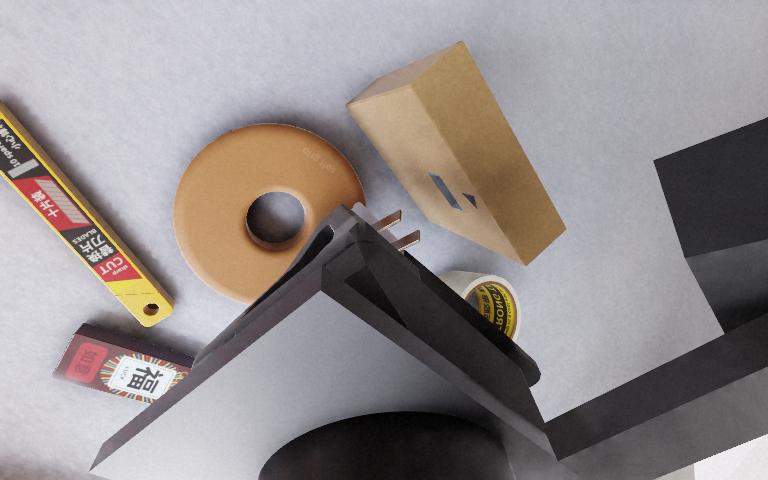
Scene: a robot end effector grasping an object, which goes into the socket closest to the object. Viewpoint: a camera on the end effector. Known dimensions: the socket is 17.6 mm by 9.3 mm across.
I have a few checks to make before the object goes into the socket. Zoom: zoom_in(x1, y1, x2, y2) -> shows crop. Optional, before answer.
zoom_in(360, 150, 500, 290)
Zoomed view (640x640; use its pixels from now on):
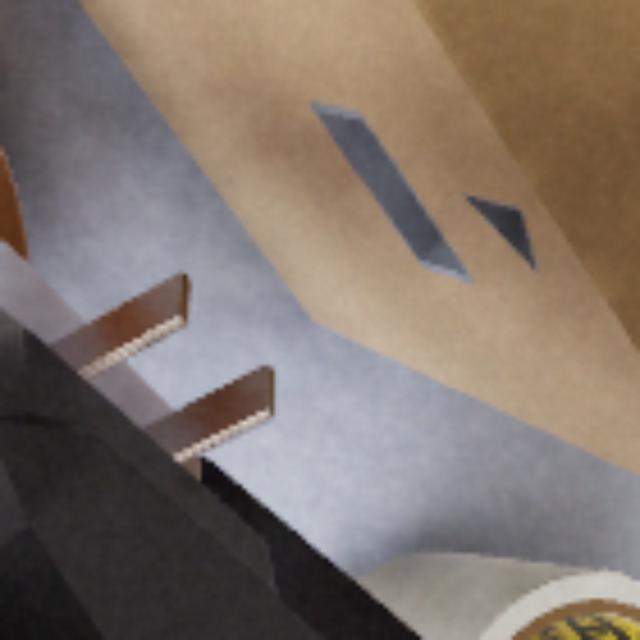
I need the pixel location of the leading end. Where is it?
[230, 343]
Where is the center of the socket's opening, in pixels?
[392, 193]
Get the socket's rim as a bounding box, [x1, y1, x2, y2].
[316, 111, 469, 276]
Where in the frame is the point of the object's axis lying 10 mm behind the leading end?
[139, 392]
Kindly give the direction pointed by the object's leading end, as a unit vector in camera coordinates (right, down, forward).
[0.79, -0.41, -0.46]
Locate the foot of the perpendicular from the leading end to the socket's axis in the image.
[226, 339]
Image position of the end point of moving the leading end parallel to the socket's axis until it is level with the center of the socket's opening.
[397, 197]
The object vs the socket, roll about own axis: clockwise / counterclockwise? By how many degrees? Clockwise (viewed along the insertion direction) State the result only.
clockwise, 9 degrees
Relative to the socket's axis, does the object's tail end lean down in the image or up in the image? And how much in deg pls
up, 13 degrees
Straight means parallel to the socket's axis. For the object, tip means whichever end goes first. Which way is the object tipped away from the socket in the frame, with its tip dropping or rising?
dropping
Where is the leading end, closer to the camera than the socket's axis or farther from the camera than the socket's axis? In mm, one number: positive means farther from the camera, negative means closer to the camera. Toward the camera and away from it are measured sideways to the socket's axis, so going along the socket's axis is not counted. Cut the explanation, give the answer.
0
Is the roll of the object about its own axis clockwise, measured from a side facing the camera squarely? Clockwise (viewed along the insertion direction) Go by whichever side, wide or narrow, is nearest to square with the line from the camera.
yes
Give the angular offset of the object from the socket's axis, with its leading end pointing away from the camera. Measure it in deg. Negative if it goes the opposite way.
-32
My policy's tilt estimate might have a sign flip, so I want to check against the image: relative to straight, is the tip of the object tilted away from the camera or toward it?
The tip is tilted toward the camera.
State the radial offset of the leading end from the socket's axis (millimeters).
1 mm
